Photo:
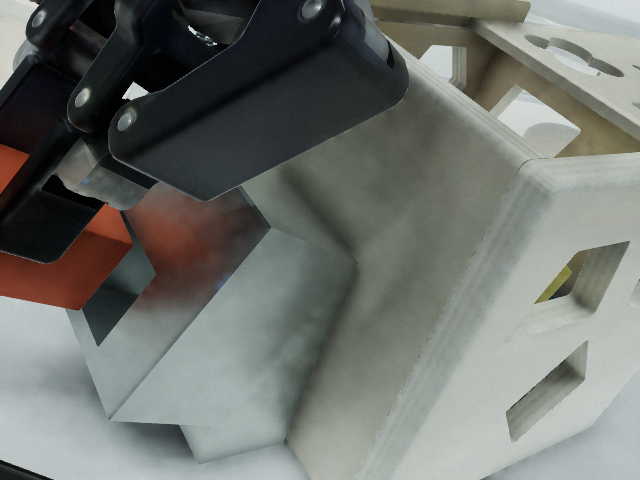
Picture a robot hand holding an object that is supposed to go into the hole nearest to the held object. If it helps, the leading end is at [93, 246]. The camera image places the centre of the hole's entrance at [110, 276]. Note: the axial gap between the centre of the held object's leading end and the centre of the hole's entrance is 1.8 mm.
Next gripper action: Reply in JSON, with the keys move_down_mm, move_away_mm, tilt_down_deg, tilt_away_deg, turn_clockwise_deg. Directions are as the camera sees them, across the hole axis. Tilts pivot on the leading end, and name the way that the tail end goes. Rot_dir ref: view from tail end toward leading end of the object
{"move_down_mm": 7.6, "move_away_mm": -10.3, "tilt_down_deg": 0, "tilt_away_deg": 0, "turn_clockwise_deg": -3}

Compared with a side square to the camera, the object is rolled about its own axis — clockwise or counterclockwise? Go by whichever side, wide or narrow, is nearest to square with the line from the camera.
clockwise

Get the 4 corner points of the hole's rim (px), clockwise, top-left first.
[122, 209], [156, 274], [97, 347], [69, 278]

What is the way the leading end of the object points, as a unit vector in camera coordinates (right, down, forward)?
[0.59, 0.25, 0.77]

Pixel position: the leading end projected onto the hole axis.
[105, 275]

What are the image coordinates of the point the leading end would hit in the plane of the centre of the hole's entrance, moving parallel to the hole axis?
[98, 247]
